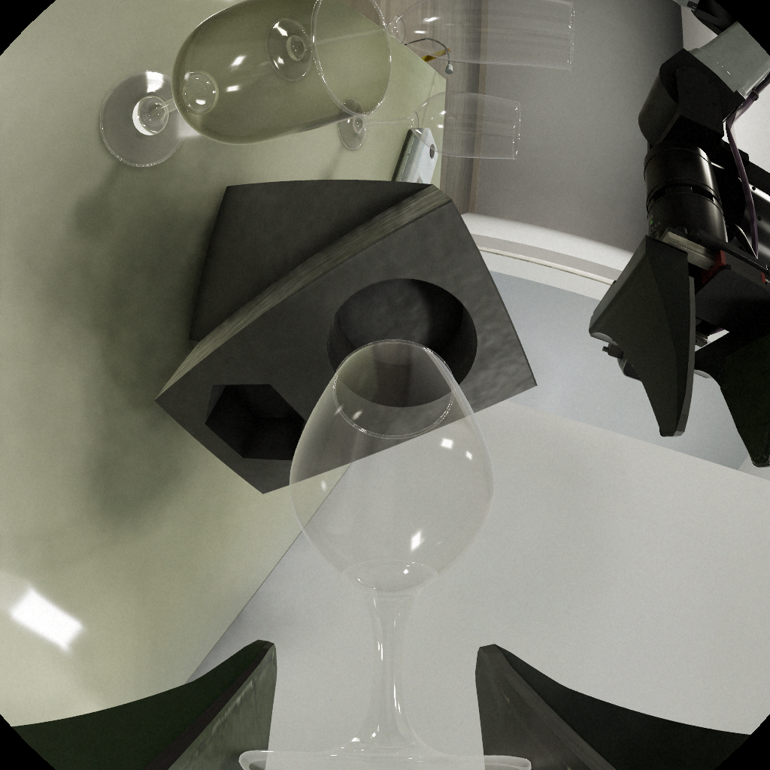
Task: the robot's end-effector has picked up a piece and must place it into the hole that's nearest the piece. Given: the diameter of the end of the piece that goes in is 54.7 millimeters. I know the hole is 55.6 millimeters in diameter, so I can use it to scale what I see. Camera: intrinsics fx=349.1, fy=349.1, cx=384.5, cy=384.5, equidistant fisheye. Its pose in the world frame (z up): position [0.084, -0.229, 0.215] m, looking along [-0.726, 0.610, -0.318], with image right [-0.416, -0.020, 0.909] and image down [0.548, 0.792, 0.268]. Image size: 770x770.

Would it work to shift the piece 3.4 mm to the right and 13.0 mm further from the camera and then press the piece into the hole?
Not yet. That move goes the wrong way. Move the piece 3.4 mm to the right and 13.0 mm nearer to the camera. Then push it straight in.

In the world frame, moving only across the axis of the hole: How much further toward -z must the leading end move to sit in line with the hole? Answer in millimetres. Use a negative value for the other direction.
-2.5

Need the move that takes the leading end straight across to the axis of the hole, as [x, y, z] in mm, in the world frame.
[-1.1, -13.1, 2.5]

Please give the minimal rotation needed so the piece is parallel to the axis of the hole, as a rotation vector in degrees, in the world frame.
[-1, 0, 2]

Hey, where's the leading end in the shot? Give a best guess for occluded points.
(393, 392)

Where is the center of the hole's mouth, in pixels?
(402, 350)

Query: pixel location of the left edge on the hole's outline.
(327, 351)

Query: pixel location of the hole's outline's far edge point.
(402, 407)

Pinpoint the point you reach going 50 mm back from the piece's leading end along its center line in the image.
(392, 507)

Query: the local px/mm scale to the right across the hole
2.7

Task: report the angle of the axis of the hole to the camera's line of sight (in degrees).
32 degrees

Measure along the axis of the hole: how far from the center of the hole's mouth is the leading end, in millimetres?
8.9 mm

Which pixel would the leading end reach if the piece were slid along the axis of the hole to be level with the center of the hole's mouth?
(393, 378)
